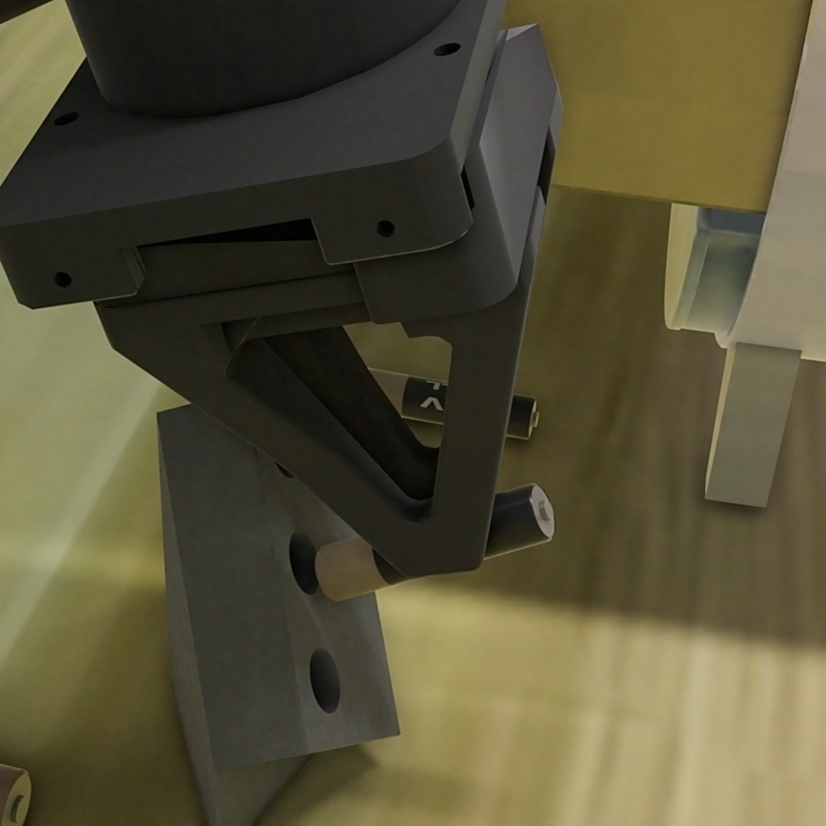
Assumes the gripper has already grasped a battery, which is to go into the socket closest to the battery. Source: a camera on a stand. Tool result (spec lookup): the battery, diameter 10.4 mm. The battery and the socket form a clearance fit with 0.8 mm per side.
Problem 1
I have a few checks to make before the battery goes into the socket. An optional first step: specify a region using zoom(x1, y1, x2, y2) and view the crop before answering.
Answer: zoom(250, 470, 430, 650)
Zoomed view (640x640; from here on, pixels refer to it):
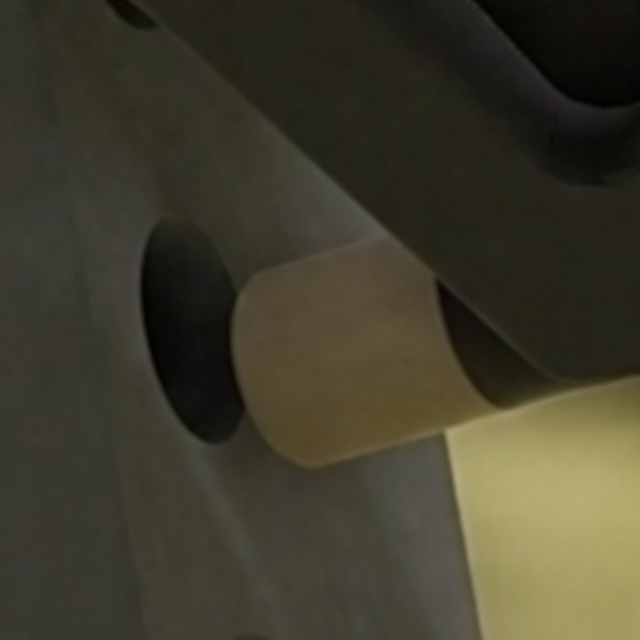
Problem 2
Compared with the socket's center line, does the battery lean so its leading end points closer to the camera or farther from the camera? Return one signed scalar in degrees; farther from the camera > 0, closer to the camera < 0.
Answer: 2.4
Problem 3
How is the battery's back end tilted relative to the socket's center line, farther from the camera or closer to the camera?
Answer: Closer
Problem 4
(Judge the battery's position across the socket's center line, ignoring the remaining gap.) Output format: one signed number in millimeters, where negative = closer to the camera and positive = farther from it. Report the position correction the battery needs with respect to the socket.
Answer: -1.9
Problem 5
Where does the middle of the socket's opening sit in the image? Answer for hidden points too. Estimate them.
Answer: (195,329)
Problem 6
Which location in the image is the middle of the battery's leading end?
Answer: (279,371)
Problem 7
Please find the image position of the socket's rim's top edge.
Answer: (170,214)
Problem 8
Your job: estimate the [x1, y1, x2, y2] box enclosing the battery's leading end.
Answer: [226, 274, 330, 470]
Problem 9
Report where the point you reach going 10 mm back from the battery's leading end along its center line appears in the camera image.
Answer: (448,322)
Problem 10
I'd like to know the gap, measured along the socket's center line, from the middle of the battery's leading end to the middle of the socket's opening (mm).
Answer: 3.2 mm
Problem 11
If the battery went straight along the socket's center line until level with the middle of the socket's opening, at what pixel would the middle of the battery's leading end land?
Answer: (223,384)
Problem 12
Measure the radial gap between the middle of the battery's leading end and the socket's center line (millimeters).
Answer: 3.6 mm
